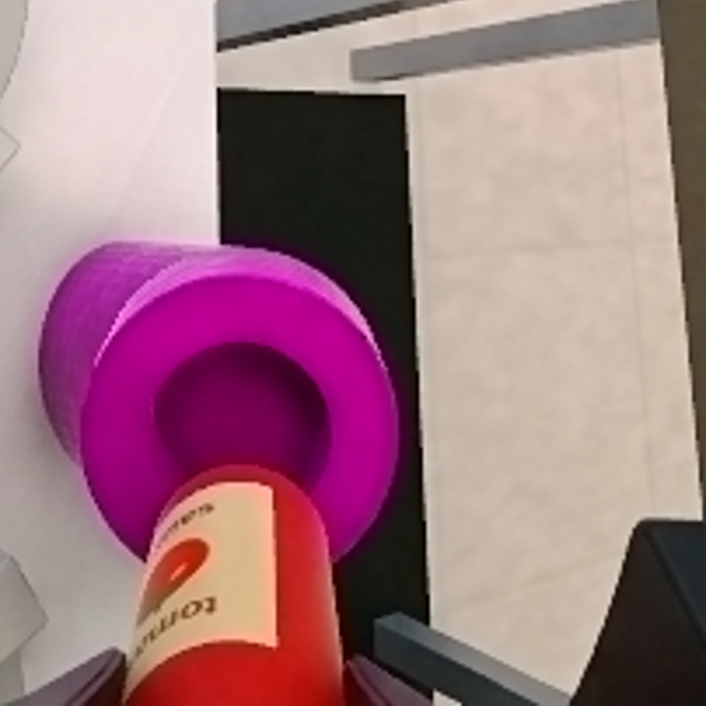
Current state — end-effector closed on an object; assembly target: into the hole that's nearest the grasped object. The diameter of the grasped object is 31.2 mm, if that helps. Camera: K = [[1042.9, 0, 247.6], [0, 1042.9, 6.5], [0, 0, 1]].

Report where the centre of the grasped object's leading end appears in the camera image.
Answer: [240, 547]
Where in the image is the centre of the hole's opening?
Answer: [239, 434]
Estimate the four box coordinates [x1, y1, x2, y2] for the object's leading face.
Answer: [154, 461, 326, 634]
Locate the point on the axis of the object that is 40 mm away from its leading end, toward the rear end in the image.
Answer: [234, 693]
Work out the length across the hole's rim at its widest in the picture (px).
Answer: 186 px
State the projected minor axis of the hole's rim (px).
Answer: 183 px
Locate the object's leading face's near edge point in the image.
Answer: [241, 460]
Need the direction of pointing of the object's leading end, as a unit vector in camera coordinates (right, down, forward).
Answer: [0.01, 0.01, 1.00]
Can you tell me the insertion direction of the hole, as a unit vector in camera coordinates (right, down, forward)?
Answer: [0.00, 0.01, 1.00]
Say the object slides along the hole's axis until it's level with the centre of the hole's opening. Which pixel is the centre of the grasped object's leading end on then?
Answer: [240, 498]
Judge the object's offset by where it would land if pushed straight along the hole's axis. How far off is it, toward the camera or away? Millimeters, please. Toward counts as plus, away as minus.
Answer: -12.5 mm
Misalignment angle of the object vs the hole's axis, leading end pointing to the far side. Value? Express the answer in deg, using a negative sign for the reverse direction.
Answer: 0
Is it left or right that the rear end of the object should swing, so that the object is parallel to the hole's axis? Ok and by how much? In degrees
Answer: right, 1°
